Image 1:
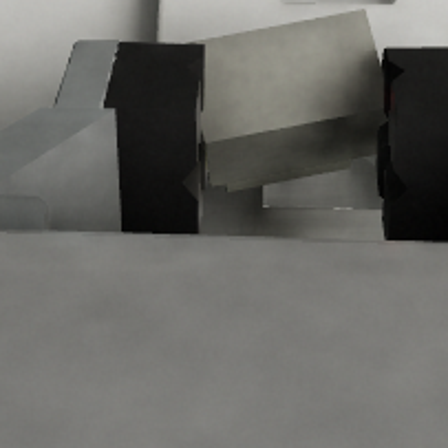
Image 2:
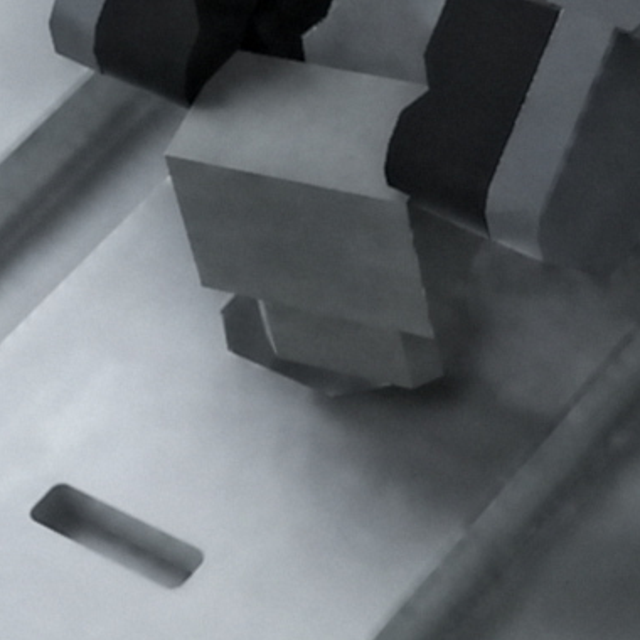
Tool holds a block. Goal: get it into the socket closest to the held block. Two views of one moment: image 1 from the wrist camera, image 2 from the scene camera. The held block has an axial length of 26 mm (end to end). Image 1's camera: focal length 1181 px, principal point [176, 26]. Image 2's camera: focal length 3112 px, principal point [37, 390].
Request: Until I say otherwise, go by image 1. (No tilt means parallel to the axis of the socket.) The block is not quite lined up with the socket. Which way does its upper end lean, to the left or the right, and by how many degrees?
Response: To the left, 2°
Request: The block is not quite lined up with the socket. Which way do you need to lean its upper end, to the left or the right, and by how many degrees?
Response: To the right, 2°
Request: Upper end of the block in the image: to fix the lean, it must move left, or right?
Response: right
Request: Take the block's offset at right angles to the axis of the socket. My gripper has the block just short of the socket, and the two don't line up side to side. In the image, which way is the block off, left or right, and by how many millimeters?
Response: Left, 7.2 mm
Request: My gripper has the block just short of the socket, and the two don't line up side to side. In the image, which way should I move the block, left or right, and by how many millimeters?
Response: Right, 7.2 mm
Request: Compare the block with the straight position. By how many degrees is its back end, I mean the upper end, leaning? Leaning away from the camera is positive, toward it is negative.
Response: +3°
